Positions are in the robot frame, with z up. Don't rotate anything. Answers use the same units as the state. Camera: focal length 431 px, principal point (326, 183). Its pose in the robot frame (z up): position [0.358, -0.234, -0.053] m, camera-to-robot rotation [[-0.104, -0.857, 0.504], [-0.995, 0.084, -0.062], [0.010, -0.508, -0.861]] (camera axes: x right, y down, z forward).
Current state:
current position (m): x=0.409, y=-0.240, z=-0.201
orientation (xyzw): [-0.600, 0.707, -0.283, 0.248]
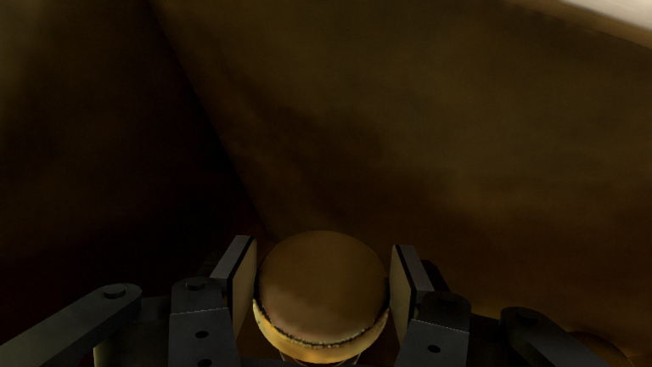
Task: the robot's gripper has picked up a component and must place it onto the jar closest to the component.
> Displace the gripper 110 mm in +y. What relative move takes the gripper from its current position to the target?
x=0.000, y=0.110, z=0.000

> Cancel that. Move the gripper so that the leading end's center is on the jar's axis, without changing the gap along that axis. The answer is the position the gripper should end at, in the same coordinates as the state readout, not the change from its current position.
x=0.416, y=-0.240, z=-0.201
